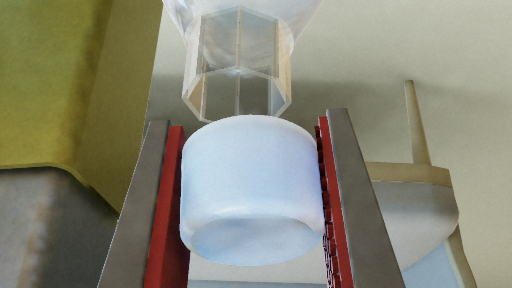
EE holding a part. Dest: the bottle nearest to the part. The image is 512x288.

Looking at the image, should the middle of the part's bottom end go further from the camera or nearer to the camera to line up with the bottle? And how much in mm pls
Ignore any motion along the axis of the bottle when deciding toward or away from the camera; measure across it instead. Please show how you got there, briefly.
Leading end at (249, 153), bottle at (236, 101)
Gap along the axis ≈ 12.5 mm
Pushed straight on, it lands at (251, 110)
Its miss has a component of 8.5 px further from the camera
Scale that way ≈ 2.34 px/mm
Offset = 8.5 / 2.34 = 3.6 mm
Answer: 3.6 mm nearer
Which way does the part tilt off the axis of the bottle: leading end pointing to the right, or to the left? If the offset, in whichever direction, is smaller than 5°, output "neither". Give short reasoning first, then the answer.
Leading end at (249, 153)
20 mm back along its center line: (252, 230)
If it were straight, that would be at (247, 233)
The difference has a component of 5.3 px to the right
At about 4.63 px/mm, that's 5.3 / 4.63 = 1.1 mm
Its tail end leans asin(1.1 / 20) = 3° that way, so its leading end points to the left
Answer: neither
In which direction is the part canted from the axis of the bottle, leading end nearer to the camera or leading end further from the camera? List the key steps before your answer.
Leading end at (249, 153)
20 mm back along its center line: (252, 230)
If it were straight, that would be at (247, 233)
The difference has a component of 2.4 px nearer to the camera
At about 1.69 px/mm, that's 2.4 / 1.69 = 1.4 mm
Its tail end leans asin(1.4 / 20) = 4° that way, so its leading end points further from the camera
Answer: Further
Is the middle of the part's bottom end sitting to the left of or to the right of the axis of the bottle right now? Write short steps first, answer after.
Leading end at (249, 153), bottle at (236, 101)
Gap along the axis ≈ 12.5 mm
Pushed straight on, it lands at (251, 110)
Its miss has a component of 14.9 px to the right
Scale that way ≈ 4.05 px/mm
Offset = 14.9 / 4.05 = 3.7 mm
Answer: Right
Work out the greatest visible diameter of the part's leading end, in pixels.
135
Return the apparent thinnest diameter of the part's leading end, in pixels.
75
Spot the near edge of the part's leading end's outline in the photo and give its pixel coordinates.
(252, 111)
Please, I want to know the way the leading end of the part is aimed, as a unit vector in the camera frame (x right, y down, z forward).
[-0.04, -0.82, 0.57]
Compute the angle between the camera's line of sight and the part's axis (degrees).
56
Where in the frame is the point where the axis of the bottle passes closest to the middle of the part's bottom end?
(234, 145)
